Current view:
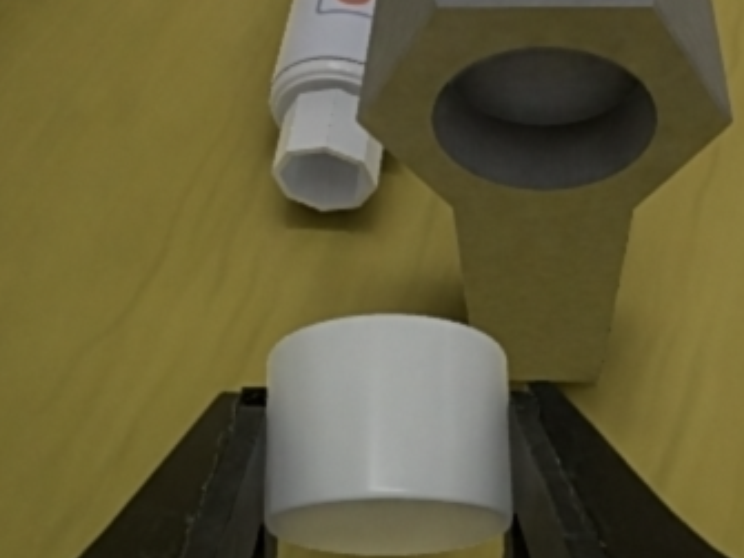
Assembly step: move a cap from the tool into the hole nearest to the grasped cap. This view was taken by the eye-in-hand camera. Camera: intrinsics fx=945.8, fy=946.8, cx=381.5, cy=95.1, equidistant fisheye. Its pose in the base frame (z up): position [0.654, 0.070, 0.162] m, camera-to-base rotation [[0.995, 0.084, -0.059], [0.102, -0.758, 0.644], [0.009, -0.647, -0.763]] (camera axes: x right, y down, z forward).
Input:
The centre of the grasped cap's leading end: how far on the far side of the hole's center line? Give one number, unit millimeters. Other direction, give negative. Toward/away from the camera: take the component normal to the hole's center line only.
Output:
6

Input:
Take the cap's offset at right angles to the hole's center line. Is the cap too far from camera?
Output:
Yes

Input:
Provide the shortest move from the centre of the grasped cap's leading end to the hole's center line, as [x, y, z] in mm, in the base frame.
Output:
[15.4, -0.1, 6.8]

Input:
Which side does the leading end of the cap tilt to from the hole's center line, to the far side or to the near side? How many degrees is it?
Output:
0°

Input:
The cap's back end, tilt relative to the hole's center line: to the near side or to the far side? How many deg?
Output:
0°

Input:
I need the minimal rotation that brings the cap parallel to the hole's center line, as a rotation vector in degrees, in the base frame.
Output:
[0, 0, -6]

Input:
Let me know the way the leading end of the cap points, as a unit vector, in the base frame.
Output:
[-0.10, 0.99, 0.00]

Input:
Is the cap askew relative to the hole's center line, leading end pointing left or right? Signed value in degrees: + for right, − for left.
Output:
-6

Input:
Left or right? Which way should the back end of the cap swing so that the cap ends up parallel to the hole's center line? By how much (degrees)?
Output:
6° left

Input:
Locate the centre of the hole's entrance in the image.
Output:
[544, 125]

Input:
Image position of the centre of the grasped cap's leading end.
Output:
[387, 365]

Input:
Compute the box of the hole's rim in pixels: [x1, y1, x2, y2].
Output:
[432, 46, 657, 190]

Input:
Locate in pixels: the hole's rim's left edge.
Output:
[431, 118]

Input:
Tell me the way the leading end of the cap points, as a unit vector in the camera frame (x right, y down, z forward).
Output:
[0.00, -0.76, 0.65]

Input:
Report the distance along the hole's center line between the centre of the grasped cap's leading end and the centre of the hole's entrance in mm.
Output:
29 mm

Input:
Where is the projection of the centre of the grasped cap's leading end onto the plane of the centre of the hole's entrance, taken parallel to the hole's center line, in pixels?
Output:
[412, 148]

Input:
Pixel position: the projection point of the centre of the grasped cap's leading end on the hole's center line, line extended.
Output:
[540, 351]
